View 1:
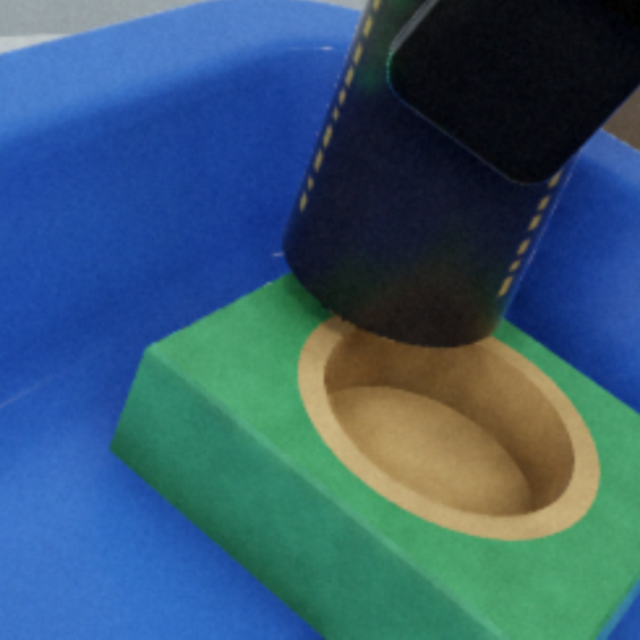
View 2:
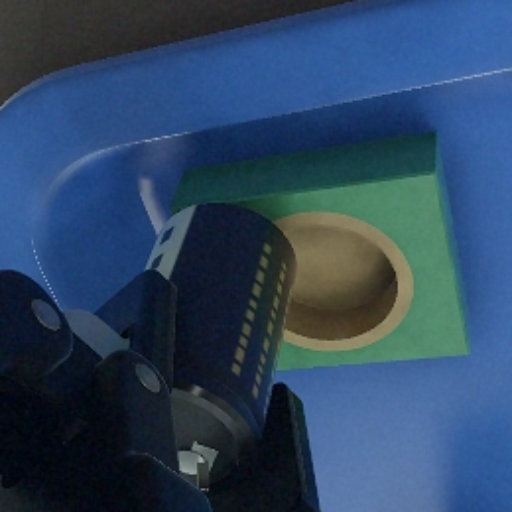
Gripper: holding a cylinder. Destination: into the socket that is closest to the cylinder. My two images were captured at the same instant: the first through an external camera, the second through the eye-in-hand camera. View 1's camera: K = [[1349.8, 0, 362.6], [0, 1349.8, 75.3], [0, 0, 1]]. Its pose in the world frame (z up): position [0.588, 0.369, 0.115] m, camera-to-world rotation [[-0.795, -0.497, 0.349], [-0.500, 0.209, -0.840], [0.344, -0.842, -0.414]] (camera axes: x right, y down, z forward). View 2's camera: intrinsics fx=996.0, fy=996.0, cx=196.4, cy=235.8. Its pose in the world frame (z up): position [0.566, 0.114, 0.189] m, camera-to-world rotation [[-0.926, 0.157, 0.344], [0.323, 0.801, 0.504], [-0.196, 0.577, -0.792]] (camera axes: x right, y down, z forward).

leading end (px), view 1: (392, 274)
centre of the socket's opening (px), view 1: (450, 412)
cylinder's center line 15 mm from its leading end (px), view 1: (431, 178)
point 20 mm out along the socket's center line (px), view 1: (517, 279)
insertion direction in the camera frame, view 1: [-0.34, 0.84, 0.41]
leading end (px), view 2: (226, 259)
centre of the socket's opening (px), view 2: (323, 284)
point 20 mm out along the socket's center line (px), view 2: (313, 346)
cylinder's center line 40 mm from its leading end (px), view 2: (184, 394)
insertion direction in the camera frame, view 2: [0.20, -0.58, 0.79]
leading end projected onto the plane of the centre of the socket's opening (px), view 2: (228, 250)
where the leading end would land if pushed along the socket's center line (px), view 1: (383, 292)
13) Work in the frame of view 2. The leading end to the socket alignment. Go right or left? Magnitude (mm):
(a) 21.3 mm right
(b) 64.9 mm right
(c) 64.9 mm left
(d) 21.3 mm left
a
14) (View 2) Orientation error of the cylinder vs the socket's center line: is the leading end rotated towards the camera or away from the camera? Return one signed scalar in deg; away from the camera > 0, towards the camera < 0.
-1.5
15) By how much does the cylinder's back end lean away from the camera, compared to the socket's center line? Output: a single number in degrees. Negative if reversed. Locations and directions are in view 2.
+1.5
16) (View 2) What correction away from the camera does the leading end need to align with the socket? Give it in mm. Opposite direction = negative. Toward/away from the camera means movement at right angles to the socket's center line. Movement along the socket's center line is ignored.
+3.5
